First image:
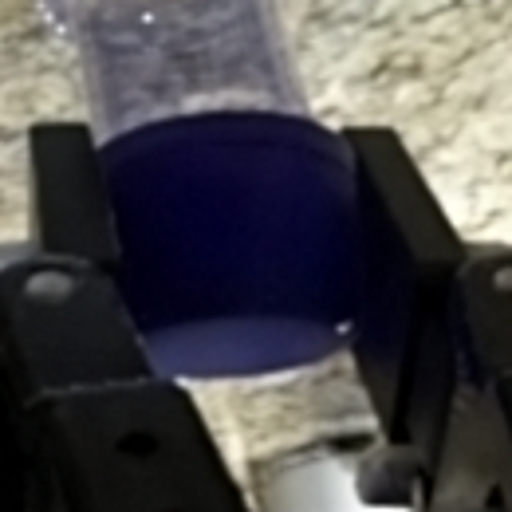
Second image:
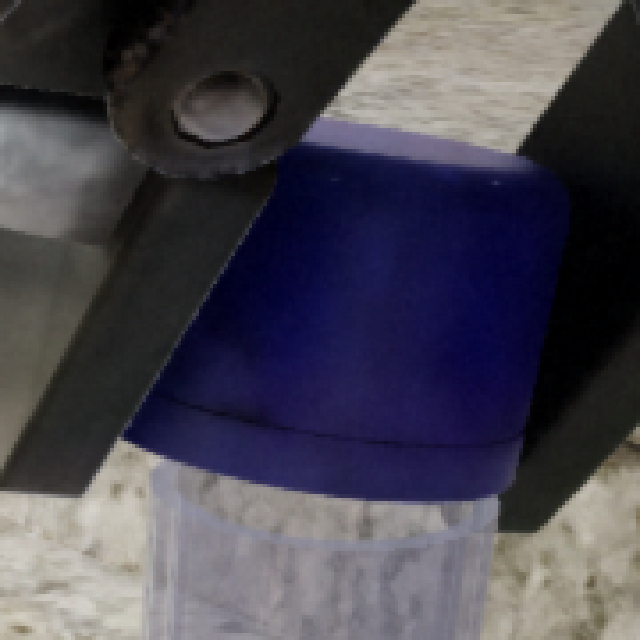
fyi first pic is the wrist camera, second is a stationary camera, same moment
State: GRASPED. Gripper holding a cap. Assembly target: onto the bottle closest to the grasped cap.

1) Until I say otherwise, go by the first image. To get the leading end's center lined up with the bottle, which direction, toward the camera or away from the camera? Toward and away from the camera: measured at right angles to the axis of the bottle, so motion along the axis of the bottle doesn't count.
toward
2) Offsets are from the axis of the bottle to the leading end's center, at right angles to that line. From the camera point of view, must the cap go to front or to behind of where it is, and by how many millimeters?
To front, 2.6 mm
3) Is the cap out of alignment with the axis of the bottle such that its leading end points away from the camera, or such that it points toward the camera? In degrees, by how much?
toward, 0.8 degrees
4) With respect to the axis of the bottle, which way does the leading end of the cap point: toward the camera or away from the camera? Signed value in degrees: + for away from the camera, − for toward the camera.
-0.8
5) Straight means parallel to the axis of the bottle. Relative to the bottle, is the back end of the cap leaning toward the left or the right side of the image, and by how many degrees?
Toward the left side, 7.7 degrees
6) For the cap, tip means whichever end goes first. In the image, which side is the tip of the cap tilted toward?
Right
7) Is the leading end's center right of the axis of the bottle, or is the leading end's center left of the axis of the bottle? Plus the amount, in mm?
right, 0.6 mm
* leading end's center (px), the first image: (216, 166)
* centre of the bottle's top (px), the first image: (204, 136)
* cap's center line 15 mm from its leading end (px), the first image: (225, 290)
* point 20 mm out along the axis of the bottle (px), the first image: (240, 299)
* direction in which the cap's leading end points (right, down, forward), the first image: [0.00, -0.91, 0.42]
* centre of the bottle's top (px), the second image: (322, 488)
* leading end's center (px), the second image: (298, 442)
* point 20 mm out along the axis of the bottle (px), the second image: (350, 213)
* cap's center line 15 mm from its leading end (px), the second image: (338, 236)
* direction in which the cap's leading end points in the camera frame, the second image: [-0.14, 0.93, 0.35]
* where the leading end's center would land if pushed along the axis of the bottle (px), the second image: (295, 478)
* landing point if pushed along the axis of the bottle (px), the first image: (211, 145)
